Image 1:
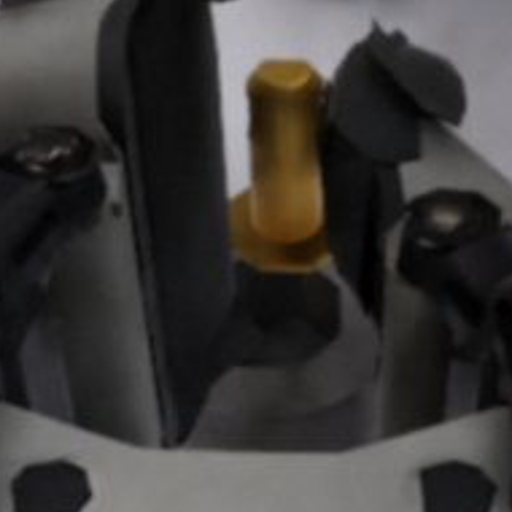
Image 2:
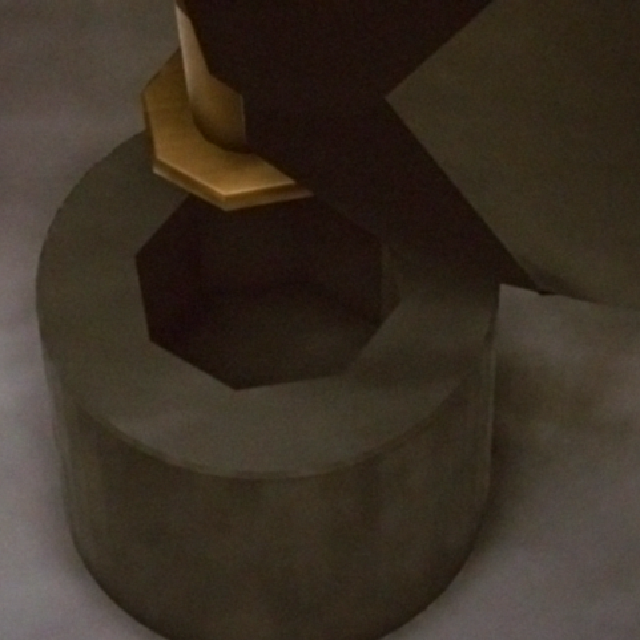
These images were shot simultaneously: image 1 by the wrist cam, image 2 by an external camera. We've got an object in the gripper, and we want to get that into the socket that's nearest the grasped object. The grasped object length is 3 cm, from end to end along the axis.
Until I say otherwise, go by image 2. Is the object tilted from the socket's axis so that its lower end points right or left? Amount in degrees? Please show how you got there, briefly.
Lower end at (252, 121)
10 mm back along its center line: (243, 49)
If it were straight, that would be at (249, 47)
The difference has a component of 5.6 px left
At about 12.15 px/mm, that's 5.6 / 12.15 = 0.5 mm
Its upper end leans asin(0.5 / 10) = 3° that way, so its lower end points right
=> 3 degrees right

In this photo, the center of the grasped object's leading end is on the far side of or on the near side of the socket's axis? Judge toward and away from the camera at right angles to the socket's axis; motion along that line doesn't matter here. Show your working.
Image 2: lower end at (252, 121), socket at (266, 279)
Image 1: lower end at (287, 228), socket at (271, 309)
Let g be the gap along the axis, d the offset away from image 2's camera, and s the offset to the right in image 2
s ≈ -0.6 mm
In image 2 it looks 13.4 mm out along the axis: 0.58 g + 0.82 d = 13.4
In image 1 it looks 11.8 mm out along the axis: 0.59 g - 0.15 d - 0.79 s = 11.8
Solving: g = 19.8 mm, d = 2.3 mm
=> Far side
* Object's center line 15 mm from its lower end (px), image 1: (286, 153)
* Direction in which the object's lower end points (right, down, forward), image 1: [-0.01, 0.79, 0.61]
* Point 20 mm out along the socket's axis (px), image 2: (261, 142)
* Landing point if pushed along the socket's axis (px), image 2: (258, 256)
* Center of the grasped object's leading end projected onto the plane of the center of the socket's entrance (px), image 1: (287, 308)

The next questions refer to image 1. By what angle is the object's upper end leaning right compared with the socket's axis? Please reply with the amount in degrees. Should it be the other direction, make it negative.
-1

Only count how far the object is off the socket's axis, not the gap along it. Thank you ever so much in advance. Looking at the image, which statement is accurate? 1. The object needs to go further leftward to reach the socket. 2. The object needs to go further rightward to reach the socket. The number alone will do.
1

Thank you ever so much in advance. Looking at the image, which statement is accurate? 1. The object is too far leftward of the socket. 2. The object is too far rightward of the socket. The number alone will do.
2
